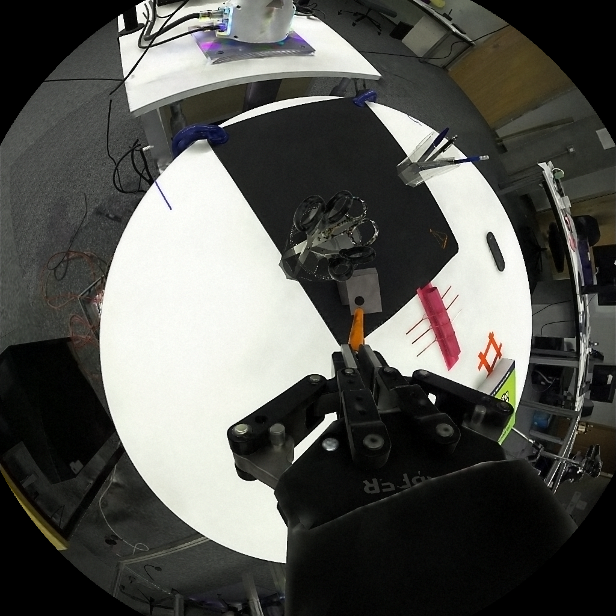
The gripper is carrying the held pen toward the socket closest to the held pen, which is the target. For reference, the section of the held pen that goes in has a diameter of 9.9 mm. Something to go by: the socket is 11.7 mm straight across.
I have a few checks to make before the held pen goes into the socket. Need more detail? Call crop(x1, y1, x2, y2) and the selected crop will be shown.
crop(310, 240, 410, 340)
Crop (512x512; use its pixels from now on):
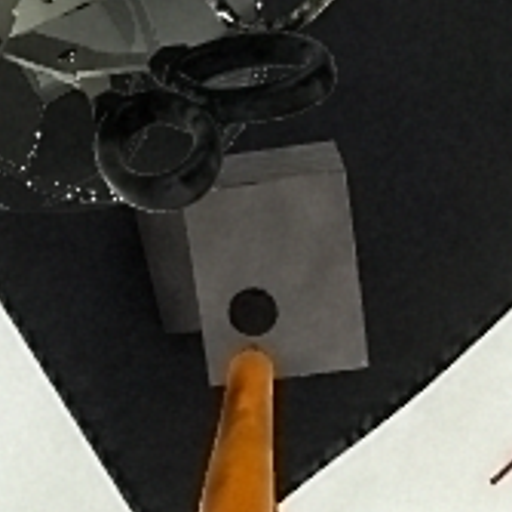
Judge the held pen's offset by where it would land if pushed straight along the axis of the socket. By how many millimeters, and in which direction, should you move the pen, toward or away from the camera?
8 mm toward the camera
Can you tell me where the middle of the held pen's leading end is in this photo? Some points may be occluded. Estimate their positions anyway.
[253, 347]
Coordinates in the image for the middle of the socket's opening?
[253, 312]
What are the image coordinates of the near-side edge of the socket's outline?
[254, 287]
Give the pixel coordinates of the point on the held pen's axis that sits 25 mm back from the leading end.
[250, 381]
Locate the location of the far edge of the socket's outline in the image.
[251, 336]
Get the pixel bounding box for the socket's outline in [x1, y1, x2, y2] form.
[228, 287, 278, 336]
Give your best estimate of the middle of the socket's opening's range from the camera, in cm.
28.8 cm
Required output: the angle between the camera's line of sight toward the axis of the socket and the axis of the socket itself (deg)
16
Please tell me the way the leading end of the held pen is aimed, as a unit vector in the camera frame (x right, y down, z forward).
[0.23, -0.29, 0.93]
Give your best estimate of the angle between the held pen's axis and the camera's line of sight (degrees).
17
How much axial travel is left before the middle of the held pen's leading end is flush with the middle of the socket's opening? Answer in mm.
Can't tell exactly at this size: probably 0 to 15 mm. A closer look would help.
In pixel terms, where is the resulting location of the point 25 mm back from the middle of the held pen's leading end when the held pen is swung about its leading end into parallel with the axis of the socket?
[251, 382]
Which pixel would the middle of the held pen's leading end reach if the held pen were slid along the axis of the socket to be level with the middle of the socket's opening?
[253, 344]
